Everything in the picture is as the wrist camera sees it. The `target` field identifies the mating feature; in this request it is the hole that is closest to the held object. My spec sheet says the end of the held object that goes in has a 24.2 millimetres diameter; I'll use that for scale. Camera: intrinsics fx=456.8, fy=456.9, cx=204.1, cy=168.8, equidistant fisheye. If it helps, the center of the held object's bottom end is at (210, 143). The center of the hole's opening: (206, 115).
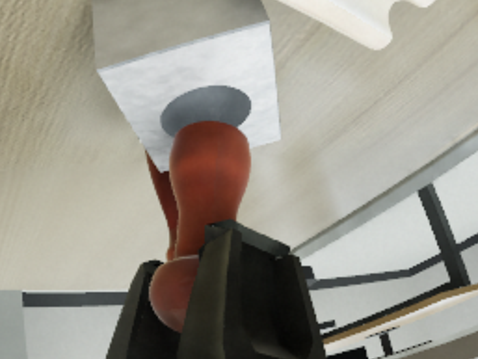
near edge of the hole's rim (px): (199, 87)
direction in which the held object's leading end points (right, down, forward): [0.04, -0.84, 0.54]
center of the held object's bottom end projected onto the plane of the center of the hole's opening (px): (208, 132)
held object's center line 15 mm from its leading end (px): (209, 185)
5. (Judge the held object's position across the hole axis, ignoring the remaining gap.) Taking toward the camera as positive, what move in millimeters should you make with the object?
9.2 mm
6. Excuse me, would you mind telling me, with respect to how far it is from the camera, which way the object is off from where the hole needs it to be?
Too far from the camera
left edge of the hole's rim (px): (161, 126)
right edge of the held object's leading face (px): (249, 141)
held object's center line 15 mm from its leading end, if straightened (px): (221, 187)
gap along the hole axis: 4.2 mm
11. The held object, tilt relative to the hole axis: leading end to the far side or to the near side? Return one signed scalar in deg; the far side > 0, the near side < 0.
6
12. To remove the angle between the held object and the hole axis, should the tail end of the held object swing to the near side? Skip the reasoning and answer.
no
